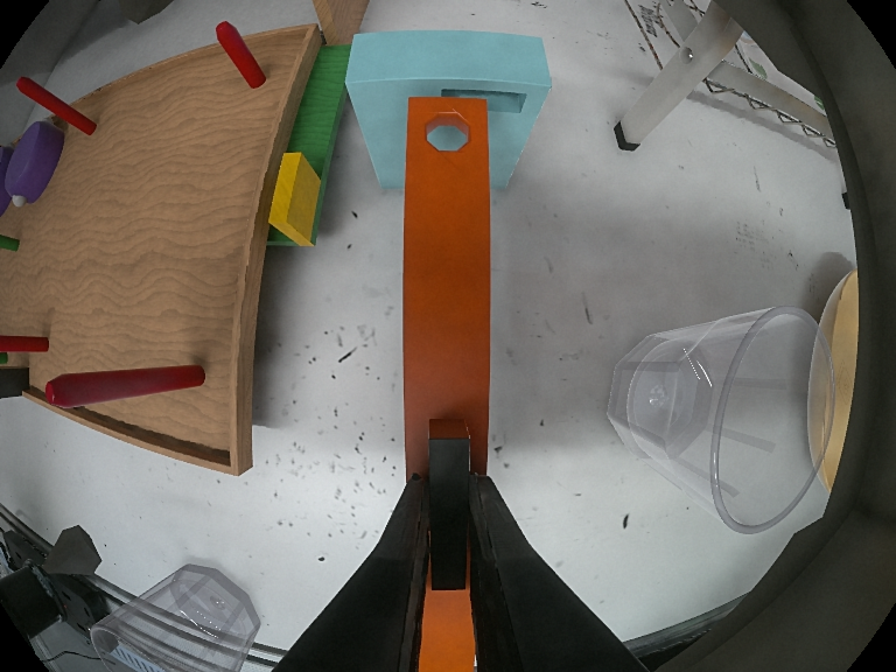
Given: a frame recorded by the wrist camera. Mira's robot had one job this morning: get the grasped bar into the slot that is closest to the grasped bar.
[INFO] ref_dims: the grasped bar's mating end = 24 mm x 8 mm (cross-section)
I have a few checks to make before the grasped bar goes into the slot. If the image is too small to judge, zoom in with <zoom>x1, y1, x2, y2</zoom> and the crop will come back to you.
<zoom>290, 30, 650, 390</zoom>
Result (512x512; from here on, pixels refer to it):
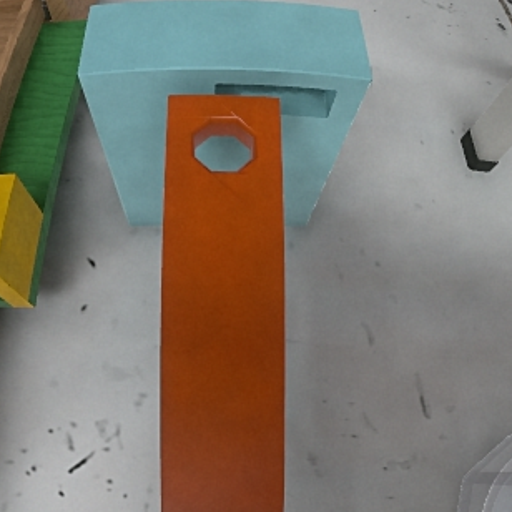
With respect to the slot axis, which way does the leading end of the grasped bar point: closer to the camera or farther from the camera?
closer
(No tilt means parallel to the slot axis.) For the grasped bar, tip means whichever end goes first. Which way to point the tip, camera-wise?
Away from the camera.
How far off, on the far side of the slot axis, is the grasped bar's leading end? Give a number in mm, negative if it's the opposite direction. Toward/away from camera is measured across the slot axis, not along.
-3.6
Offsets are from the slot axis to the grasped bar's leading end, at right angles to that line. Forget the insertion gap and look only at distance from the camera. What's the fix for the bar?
Move it away from the camera.
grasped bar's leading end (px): (223, 103)
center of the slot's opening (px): (274, 100)
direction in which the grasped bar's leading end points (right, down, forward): [0.00, -1.00, -0.07]
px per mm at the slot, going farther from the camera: 2.6
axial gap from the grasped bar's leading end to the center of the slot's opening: 3.5 mm
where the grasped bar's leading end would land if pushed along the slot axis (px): (223, 92)
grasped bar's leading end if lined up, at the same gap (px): (275, 111)
